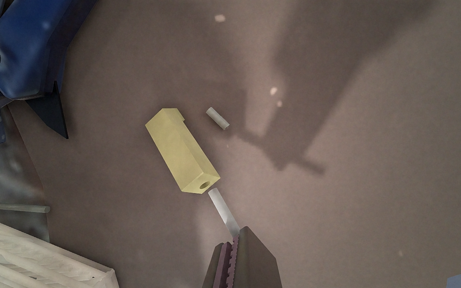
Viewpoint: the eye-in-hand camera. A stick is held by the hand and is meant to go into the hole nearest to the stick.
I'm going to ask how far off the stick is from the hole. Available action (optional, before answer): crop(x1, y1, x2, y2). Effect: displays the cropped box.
crop(160, 160, 260, 260)
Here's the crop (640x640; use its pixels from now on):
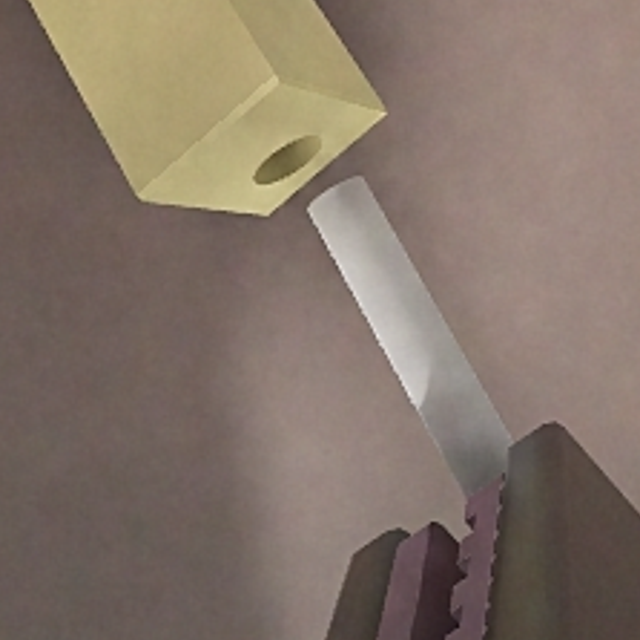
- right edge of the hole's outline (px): (322, 138)
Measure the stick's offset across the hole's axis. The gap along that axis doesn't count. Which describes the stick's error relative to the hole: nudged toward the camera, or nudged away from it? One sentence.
It's nudged away from the camera.
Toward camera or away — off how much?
5 mm away from the camera.
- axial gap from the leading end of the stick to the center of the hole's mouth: 3 mm
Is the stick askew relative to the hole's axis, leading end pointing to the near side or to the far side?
near side
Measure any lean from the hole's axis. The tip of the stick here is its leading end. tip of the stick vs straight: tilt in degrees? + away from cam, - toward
-6°
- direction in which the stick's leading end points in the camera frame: [-0.51, -0.78, 0.36]
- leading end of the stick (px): (335, 193)
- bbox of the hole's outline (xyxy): [253, 135, 322, 185]
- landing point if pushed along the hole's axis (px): (318, 166)
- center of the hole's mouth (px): (288, 160)
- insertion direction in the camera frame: [-0.55, -0.71, 0.44]
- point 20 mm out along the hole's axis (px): (435, 398)
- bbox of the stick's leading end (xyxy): [307, 176, 363, 211]
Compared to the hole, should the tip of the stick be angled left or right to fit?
Left.
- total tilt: 7°
